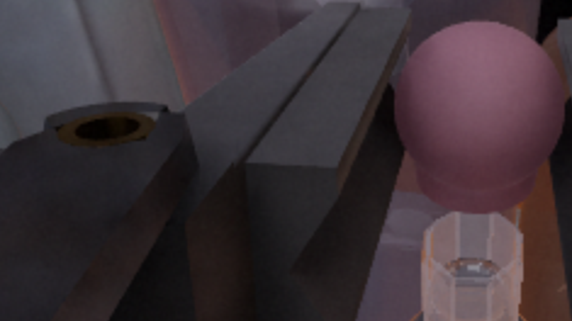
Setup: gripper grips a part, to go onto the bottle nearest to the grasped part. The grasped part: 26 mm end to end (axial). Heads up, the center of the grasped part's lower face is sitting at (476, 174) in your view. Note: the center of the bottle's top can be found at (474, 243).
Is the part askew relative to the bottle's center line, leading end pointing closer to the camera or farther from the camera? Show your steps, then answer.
If it were straight, the part would be seen about 47° from end-on
It's seen about 51° from end-on
Its tail end leans 51 - 47 = 4° farther from the camera, so its leading end points closer to the camera
Answer: Closer

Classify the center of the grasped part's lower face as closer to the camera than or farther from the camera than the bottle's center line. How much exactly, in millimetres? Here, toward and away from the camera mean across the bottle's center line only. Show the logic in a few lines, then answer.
Leading end at (476, 174), bottle at (474, 243)
Gap along the axis ≈ 16.5 mm
Pushed straight on, it lands at (472, 243)
Its miss has a component of 0.3 px closer to the camera
Scale that way ≈ 4.38 px/mm
Offset = 0.3 / 4.38 = 0.1 mm
Answer: 0.1 mm closer
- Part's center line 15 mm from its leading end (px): (480, 95)
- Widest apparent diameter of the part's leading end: 121 px
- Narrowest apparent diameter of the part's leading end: 76 px
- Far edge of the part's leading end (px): (477, 138)
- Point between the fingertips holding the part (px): (481, 81)
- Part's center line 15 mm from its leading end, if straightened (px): (479, 99)
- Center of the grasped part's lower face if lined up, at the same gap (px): (477, 174)
